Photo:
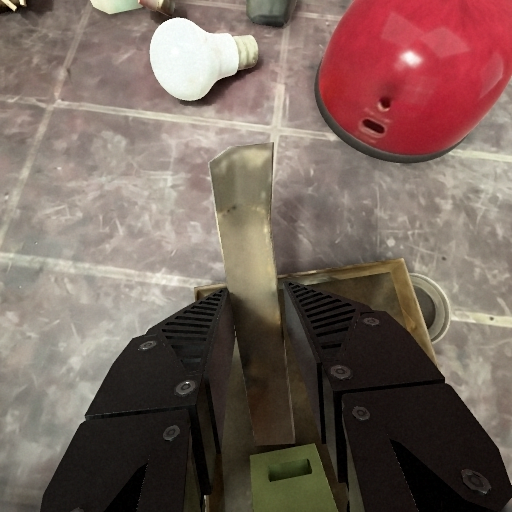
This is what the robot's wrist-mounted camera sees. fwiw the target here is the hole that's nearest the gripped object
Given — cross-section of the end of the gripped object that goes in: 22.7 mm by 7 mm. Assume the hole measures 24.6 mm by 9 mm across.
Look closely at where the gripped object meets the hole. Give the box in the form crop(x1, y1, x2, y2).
crop(150, 262, 400, 512)
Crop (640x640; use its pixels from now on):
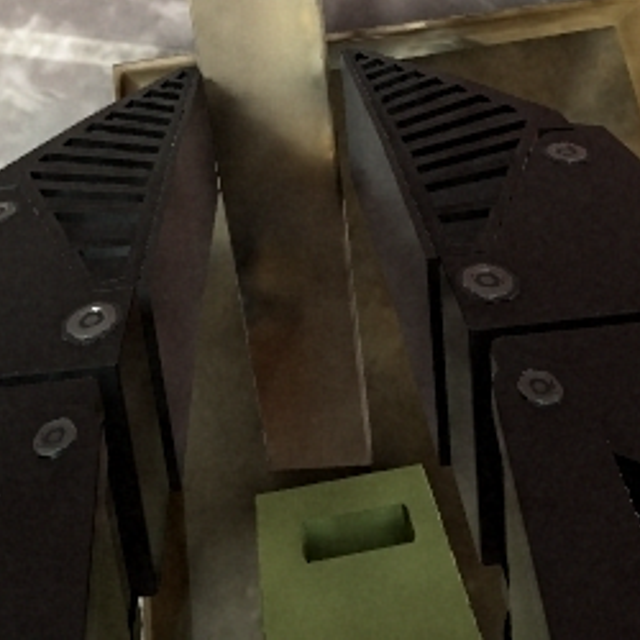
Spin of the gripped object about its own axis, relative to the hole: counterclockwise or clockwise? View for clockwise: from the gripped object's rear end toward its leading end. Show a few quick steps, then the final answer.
Across its leading end, its midline runs from (270, 458) to (372, 456)
Matched to the hole, that would run from (270, 466) to (370, 448)
So it's rolled about 11° clockwise
So: Clockwise
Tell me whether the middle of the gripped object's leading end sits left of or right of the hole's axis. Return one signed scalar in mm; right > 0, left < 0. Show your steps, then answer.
Leading end at (321, 457), hole at (356, 531)
Gap along the axis ≈ 19.6 mm
Pushed straight in, it lands at (331, 532)
Its miss has a component of 25.0 px left
Scale that way ≈ 4.54 px/mm
Offset = 25.0 / 4.54 = 5.5 mm
So: -5.5
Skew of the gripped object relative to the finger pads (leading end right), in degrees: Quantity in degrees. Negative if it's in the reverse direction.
1
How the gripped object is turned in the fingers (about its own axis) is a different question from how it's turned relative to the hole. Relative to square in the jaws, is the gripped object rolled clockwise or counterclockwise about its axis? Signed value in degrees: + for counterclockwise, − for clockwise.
-7
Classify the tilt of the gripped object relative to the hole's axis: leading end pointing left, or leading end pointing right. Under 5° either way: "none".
none
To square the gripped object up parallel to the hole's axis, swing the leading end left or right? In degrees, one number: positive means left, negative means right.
0
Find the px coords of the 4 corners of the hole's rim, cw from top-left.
(299, 522), (405, 501), (417, 541), (304, 563)
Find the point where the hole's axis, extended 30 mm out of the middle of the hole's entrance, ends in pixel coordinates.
(341, 414)
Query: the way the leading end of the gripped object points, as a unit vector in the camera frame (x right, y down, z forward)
[0.13, 0.98, 0.18]
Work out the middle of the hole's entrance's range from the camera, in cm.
18.8 cm
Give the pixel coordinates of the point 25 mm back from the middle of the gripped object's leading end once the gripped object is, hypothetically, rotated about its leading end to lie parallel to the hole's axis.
(306, 355)
